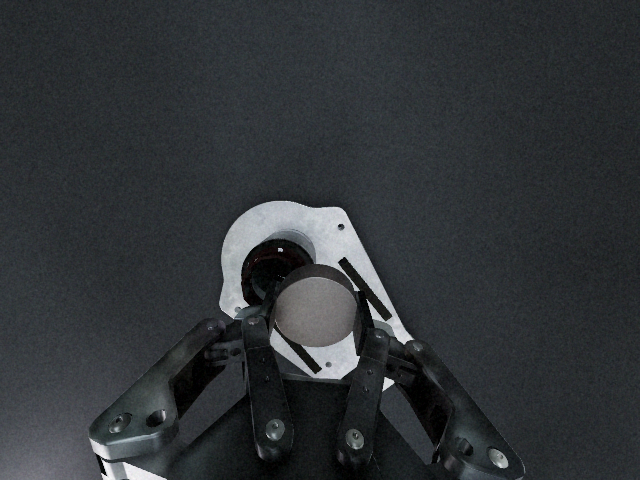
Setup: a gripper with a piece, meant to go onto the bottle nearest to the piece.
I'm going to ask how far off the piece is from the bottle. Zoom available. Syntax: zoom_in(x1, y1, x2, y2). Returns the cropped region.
zoom_in(200, 170, 440, 410)
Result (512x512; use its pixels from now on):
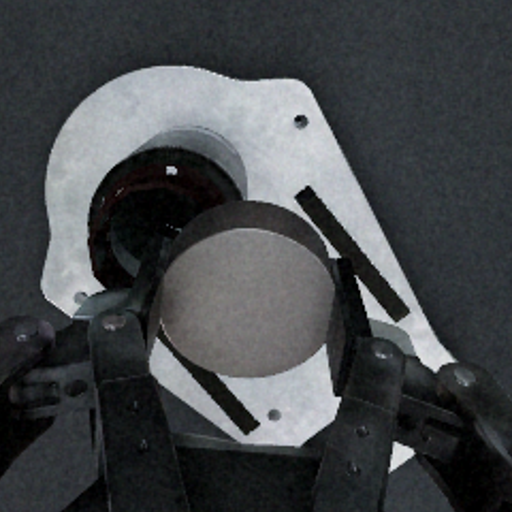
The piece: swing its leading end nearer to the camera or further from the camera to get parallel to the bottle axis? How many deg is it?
13° further
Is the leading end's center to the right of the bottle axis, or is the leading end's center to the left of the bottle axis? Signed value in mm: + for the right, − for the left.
31.9
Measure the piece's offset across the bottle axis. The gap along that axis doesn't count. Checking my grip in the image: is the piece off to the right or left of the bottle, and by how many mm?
Right, 31.9 mm
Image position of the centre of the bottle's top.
(157, 249)
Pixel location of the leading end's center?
(248, 273)
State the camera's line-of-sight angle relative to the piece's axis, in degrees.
34
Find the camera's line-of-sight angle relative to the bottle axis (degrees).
21
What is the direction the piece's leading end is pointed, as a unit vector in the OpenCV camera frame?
[0.00, -0.36, 0.93]
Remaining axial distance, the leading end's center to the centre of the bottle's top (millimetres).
9.5 mm
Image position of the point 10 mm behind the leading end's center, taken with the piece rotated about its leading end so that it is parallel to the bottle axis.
(249, 285)
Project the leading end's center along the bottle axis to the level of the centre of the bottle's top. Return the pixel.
(248, 263)
